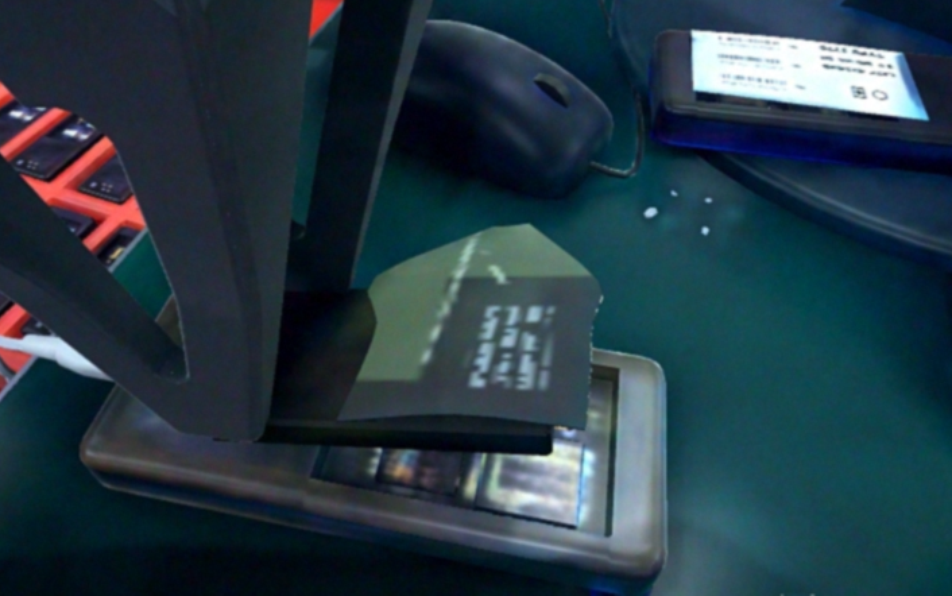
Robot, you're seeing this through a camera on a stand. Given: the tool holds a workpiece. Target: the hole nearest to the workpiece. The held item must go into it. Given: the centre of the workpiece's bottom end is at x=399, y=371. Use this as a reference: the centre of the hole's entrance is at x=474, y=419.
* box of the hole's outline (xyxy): [308, 324, 620, 539]
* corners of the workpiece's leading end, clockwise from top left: x=291, y=309, x=564, y=308, x=552, y=459, x=211, y=443
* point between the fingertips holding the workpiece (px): x=273, y=360
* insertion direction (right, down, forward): [-0.01, 0.67, 0.75]
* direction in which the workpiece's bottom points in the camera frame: [0.14, 0.82, 0.56]
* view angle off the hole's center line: 30 degrees
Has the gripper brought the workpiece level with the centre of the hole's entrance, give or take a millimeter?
no
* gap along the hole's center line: 24.0 mm
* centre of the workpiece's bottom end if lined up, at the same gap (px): x=479, y=349
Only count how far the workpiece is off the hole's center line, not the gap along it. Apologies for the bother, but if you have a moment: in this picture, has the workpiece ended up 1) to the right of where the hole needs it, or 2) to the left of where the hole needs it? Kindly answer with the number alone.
2
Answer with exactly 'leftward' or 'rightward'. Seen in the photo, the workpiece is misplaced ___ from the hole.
leftward
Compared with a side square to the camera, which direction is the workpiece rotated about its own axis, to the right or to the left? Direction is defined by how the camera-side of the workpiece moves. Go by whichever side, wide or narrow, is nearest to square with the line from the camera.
left
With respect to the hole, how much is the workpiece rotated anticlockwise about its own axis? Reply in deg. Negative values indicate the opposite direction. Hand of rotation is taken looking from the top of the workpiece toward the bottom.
2
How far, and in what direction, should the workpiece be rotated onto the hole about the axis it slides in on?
2 degrees clockwise
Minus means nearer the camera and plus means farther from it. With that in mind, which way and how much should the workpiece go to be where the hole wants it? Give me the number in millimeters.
+4.5 mm
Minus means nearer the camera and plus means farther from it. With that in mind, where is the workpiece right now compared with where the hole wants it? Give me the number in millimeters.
-4.5 mm
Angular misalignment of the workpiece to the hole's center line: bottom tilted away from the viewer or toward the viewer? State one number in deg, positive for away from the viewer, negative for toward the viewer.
-14
